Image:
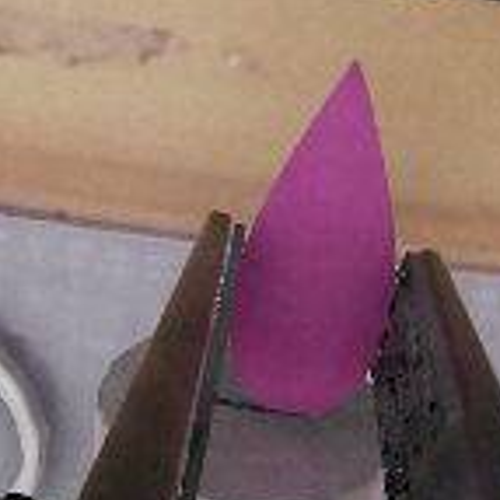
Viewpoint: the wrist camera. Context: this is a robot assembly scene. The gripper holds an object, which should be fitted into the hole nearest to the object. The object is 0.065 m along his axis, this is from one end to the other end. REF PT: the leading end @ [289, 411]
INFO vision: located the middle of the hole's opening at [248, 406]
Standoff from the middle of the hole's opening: 3 mm
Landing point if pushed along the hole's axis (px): [287, 422]
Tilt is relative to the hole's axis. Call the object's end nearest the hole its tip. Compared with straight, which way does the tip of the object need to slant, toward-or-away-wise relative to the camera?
Away from the camera
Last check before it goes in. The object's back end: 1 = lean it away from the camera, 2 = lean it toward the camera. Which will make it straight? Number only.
2
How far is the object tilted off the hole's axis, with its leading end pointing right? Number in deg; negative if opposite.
1
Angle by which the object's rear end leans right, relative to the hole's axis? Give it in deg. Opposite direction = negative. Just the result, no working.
-1
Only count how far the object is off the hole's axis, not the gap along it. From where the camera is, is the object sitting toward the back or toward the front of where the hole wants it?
front
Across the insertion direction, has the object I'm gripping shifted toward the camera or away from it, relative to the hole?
It has shifted toward the camera.
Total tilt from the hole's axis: 2 deg
